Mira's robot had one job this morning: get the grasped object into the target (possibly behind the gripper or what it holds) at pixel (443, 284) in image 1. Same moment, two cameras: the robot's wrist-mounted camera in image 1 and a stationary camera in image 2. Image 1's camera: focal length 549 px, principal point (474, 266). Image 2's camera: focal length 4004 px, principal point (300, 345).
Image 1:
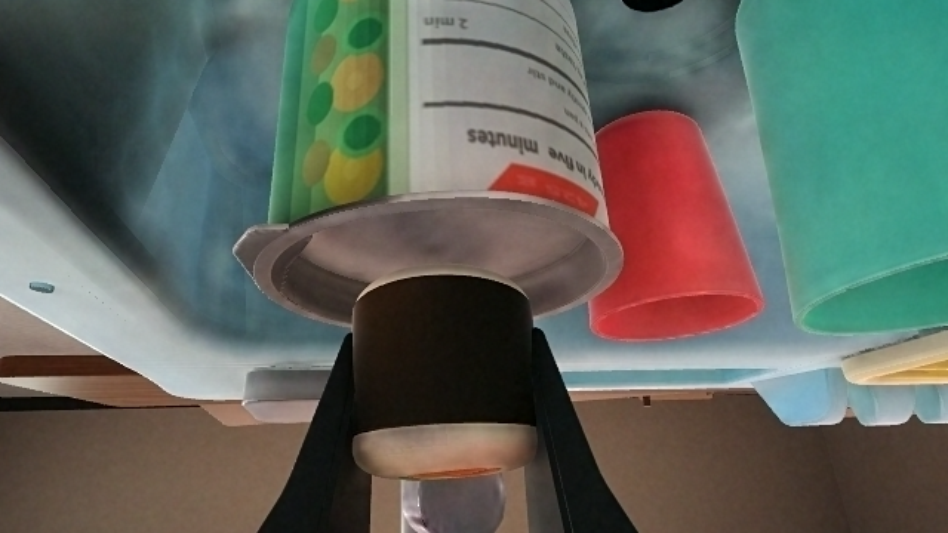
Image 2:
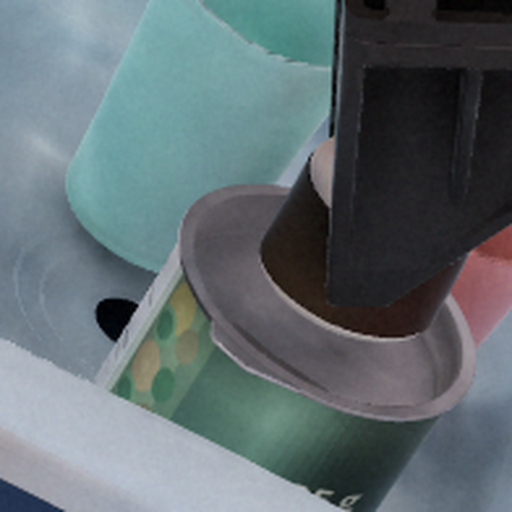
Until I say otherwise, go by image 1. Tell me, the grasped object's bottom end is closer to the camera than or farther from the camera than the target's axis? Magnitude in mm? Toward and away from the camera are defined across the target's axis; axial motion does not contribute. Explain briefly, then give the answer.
Image 1: leading end at (442, 292), target at (443, 284)
Image 2: leading end at (338, 298), target at (329, 298)
Let g be the gap along the axis, d the offset away from image 1's camera, and s the offset to the right in image 1
s ≈ -0.1 mm
In image 1 it looks 1.4 mm out along the axis: 0.94 g + 0.35 d = 1.4
In image 2 it looks 1.6 mm across the axis (right is positive): 0.94 d - 0.33 s = 1.6
Solving: g = 0.9 mm, d = 1.7 mm
=> 1.7 mm farther
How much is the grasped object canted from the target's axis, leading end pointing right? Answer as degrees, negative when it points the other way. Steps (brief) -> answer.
Leading end at (442, 292)
30 mm back along its center line: (448, 458)
If it were straight, that would be at (448, 458)
The difference has a component of 0.5 px right
At about 5.94 px/mm, that's 0.5 / 5.94 = 0.1 mm
Its tail end leans asin(0.1 / 30) = 0° that way
=> 0
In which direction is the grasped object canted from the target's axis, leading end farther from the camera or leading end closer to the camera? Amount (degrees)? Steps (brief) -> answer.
If it were straight, the grasped object would be seen about 70° from end-on
It's seen about 68° from end-on
Its tail end leans 70 - 68 = 2° closer to the camera, so its leading end points farther from the camera
=> 2° farther
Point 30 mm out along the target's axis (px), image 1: (448, 452)
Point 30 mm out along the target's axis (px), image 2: (399, 190)
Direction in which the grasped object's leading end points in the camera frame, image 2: [-0.41, 0.71, 0.57]
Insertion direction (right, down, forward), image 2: [-0.45, 0.70, 0.56]
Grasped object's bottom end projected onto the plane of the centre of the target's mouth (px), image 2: (336, 301)
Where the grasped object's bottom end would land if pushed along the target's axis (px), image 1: (442, 287)
